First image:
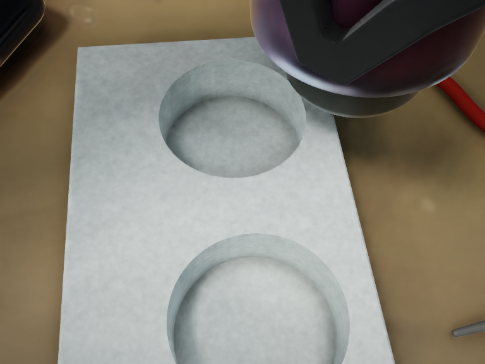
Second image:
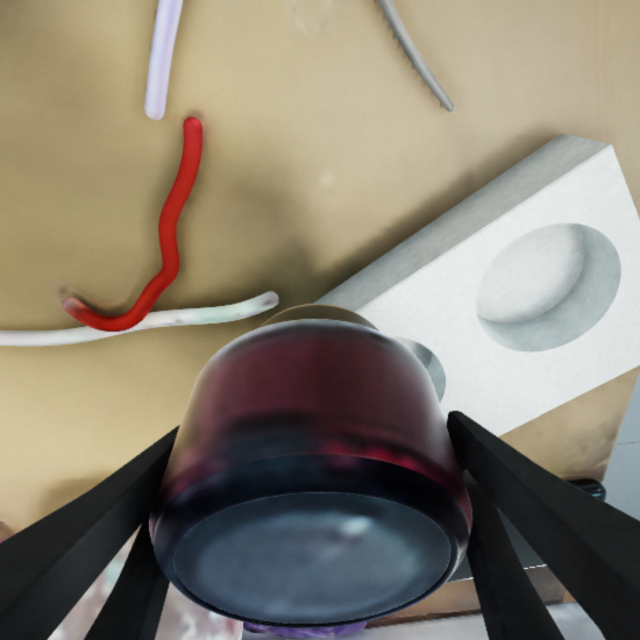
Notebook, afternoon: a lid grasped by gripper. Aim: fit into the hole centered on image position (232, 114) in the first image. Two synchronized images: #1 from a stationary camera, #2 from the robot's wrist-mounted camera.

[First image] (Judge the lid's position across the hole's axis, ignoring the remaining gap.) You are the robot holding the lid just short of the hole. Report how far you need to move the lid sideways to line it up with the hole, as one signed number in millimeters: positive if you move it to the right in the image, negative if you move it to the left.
-39.3 mm
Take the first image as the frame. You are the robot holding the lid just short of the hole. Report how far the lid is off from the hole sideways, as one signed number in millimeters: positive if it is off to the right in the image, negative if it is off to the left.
+39.3 mm
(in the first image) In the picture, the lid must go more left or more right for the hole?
More left
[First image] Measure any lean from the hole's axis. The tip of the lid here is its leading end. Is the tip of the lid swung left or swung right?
It's swung right.
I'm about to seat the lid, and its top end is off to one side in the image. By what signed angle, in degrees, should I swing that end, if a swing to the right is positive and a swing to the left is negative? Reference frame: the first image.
4°
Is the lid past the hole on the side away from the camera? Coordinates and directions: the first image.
Yes
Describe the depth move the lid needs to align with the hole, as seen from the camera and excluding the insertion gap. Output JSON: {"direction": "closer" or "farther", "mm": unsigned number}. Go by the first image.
{"direction": "closer", "mm": 14.2}
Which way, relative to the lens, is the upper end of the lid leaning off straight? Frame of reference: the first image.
Away from the lens
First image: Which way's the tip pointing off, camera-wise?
Toward the camera.
